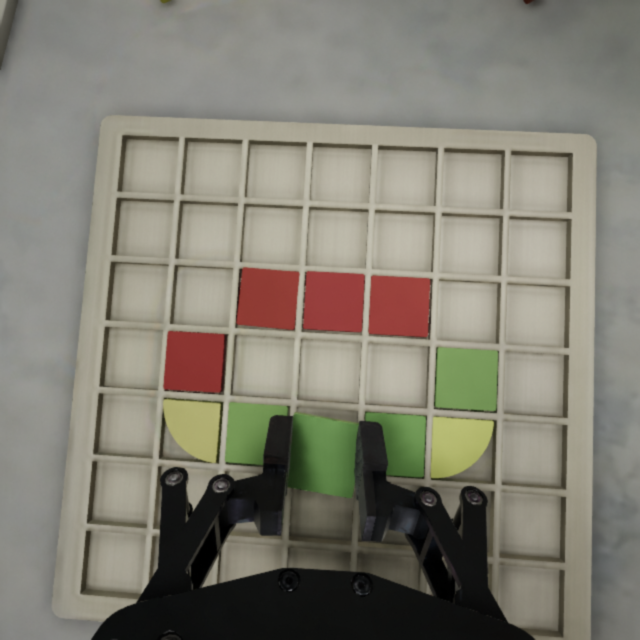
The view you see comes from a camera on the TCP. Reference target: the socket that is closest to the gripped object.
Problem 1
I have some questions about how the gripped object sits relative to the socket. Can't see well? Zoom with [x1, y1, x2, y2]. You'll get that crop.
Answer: [230, 360, 390, 520]
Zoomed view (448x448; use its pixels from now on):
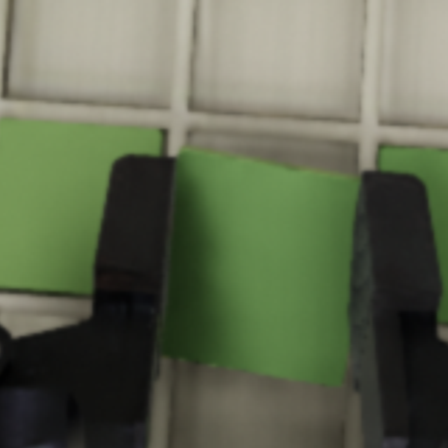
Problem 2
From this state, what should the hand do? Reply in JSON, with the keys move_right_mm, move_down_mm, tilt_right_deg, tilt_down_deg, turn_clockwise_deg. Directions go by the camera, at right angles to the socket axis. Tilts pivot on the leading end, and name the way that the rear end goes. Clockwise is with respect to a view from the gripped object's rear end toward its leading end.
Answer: {"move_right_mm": 0.6, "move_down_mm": 1.5, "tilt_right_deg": -4, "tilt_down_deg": 1, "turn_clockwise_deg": -7}
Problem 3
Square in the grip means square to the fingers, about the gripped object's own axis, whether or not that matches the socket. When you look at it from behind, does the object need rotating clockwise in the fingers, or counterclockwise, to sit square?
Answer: counterclockwise
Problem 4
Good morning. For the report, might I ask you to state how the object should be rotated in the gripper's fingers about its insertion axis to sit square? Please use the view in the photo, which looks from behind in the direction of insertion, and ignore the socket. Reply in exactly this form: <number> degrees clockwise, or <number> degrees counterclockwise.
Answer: 6 degrees counterclockwise
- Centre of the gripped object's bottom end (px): [259, 260]
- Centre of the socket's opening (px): [267, 224]
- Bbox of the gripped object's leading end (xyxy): [142, 143, 373, 378]
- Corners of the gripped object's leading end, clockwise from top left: [179, 143], [373, 178], [339, 378], [142, 343]
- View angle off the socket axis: 14°
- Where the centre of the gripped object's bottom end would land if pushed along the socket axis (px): [264, 214]
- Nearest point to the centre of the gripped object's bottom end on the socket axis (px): [263, 272]
